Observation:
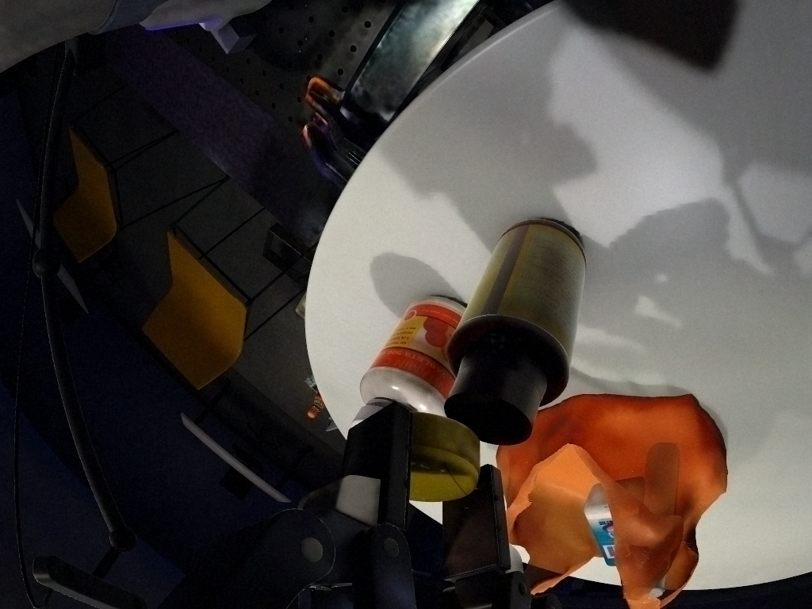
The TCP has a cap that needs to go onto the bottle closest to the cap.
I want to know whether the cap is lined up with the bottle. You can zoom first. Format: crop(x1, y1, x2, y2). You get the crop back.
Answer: crop(300, 270, 620, 590)
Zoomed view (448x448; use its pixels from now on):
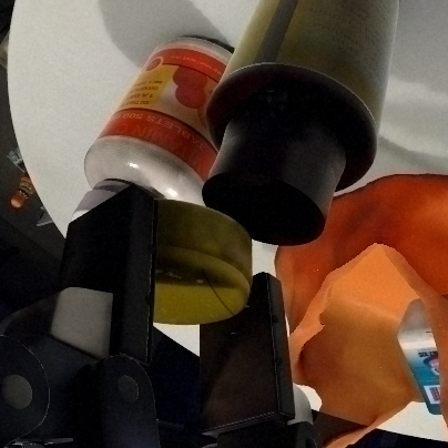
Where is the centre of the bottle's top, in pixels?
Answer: (261, 211)
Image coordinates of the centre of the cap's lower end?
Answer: (169, 241)
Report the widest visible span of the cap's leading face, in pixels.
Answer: 166 px
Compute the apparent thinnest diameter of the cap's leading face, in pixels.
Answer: 74 px
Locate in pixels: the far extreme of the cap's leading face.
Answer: (160, 273)
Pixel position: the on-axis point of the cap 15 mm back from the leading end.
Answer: (160, 298)
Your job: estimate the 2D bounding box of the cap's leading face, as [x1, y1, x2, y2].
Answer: [87, 198, 252, 275]
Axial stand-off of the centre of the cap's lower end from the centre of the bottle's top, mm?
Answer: 16.9 mm
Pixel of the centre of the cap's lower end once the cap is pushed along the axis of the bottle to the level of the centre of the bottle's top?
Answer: (195, 187)
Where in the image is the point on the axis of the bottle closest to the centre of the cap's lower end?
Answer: (239, 268)
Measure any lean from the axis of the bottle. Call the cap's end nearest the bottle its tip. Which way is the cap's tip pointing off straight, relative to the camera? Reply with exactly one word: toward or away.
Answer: away
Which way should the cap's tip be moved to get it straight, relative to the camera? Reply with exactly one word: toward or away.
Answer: toward
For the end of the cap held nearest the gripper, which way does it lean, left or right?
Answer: right
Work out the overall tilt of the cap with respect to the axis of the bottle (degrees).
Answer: 16°
